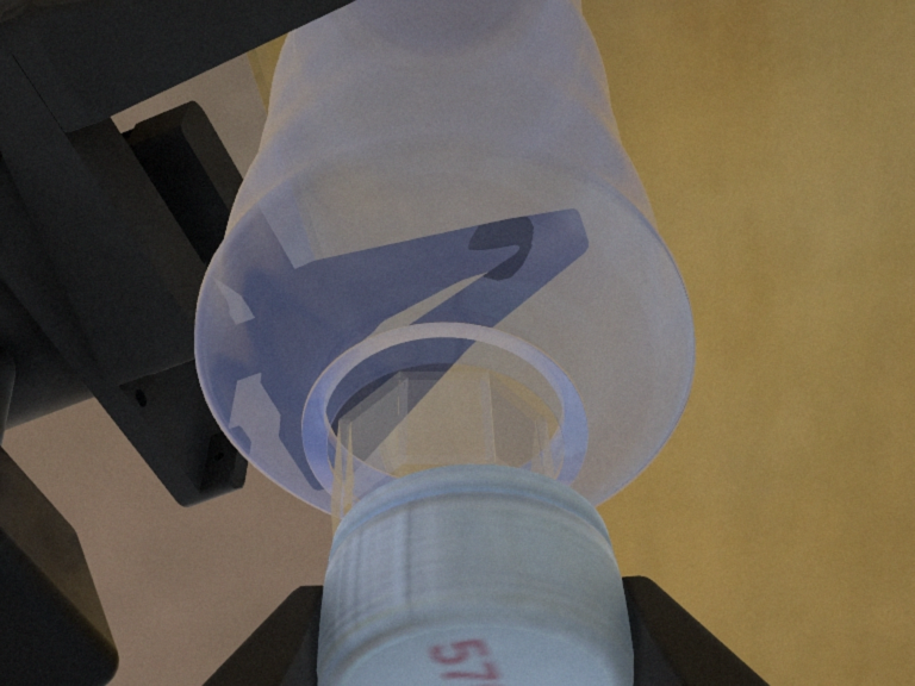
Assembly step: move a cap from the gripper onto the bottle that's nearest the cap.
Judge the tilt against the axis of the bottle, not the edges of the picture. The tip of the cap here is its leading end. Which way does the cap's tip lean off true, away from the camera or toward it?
Toward
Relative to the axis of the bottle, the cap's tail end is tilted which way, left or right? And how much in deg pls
0°
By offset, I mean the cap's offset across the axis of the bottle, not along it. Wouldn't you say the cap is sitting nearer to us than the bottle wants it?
No
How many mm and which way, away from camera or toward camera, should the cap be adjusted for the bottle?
1 mm toward the camera.
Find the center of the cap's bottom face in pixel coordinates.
[470, 553]
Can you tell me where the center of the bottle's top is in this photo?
[444, 537]
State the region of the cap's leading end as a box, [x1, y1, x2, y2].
[330, 460, 609, 631]
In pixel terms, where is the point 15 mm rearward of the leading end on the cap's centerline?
[475, 671]
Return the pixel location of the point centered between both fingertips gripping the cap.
[474, 625]
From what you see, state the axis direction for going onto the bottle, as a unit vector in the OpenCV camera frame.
[-0.02, -0.59, 0.81]
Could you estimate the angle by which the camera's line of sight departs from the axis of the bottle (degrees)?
47°
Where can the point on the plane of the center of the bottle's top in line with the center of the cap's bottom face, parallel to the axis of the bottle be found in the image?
[470, 540]
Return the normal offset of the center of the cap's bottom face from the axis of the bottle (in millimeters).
3 mm
